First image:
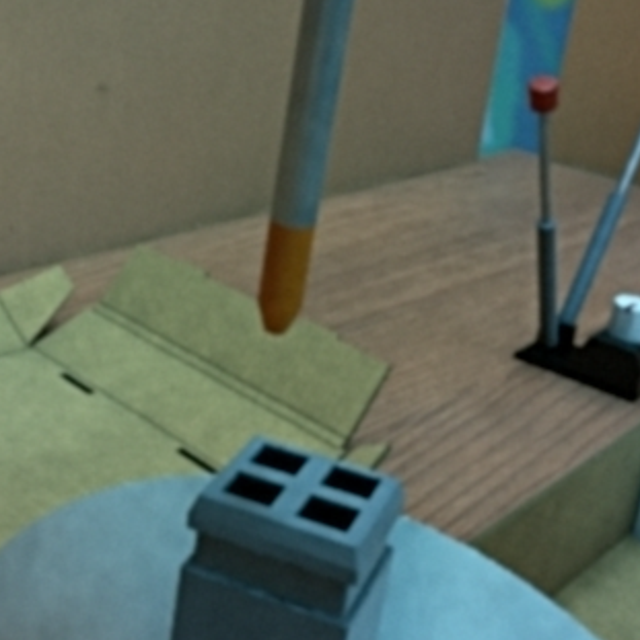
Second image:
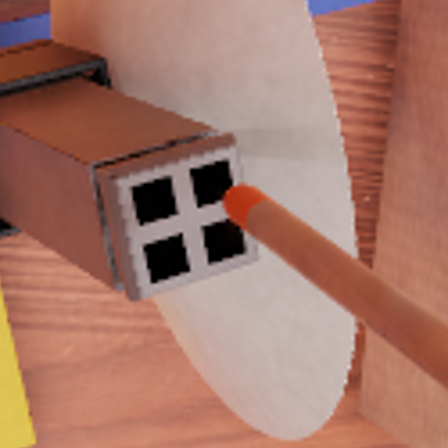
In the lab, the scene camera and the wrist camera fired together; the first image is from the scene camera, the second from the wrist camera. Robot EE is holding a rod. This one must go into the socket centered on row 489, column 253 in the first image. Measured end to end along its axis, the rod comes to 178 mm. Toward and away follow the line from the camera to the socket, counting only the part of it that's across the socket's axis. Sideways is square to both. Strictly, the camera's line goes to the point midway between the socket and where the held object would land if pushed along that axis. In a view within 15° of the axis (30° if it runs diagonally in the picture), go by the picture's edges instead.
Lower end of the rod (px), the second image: (233, 195)
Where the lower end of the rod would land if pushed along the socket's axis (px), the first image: (255, 461)
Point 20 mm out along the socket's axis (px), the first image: (277, 329)
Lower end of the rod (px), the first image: (274, 331)
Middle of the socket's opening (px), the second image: (154, 200)
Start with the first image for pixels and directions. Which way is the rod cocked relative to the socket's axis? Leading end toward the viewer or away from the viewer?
Away
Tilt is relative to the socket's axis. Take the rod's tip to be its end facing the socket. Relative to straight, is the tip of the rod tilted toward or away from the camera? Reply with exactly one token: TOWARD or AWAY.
AWAY
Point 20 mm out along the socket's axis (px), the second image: (200, 227)
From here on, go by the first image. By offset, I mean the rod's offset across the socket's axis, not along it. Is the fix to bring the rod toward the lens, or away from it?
Toward the lens, 6.5 mm.
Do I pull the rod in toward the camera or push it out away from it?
Pull it in toward the camera, 6.5 mm.
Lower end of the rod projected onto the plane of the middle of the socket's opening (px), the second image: (193, 175)
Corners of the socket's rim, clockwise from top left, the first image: (238, 470), (287, 486), (269, 509), (219, 492)
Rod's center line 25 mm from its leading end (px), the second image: (292, 239)
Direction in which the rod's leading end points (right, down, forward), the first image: [-0.07, 0.91, 0.40]
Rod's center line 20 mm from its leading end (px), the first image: (301, 168)
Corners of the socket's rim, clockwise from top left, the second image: (129, 186), (170, 174), (178, 214), (138, 226)
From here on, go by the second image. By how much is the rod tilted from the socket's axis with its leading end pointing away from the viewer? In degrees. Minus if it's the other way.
+1
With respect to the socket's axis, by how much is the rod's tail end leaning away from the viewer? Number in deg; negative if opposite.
-1
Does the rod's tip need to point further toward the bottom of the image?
Yes
